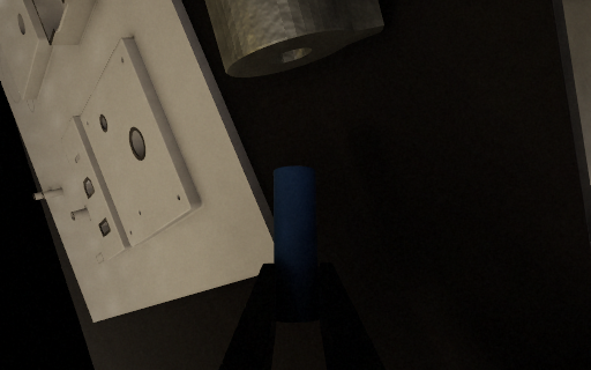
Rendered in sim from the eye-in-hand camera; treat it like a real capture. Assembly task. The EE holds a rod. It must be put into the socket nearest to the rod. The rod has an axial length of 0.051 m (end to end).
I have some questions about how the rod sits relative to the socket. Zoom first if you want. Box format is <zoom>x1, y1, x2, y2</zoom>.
<zoom>60, 10, 410, 360</zoom>
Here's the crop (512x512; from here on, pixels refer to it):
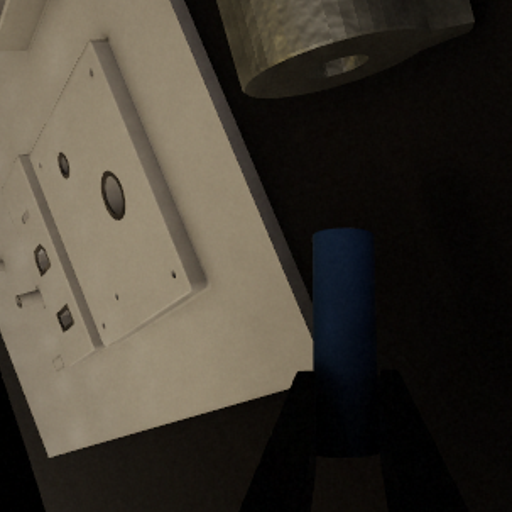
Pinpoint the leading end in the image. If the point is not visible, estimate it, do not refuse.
(343, 230)
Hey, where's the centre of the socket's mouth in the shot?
(337, 67)
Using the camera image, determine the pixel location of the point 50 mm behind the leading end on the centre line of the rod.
(346, 453)
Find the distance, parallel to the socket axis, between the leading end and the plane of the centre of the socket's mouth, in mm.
36.6 mm
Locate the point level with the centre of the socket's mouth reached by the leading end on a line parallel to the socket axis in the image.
(300, 77)
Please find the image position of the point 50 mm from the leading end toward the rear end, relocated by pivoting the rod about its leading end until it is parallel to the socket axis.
(398, 430)
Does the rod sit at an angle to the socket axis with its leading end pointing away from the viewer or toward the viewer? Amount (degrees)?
Away, 17°
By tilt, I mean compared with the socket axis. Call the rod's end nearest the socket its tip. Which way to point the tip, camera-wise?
Toward the camera.
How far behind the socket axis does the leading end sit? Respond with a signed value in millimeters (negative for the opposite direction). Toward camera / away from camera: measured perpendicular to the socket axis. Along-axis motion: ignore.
-0.6
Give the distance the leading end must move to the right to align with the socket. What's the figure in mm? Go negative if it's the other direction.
8.8
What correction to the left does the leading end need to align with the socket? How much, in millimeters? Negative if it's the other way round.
-8.8
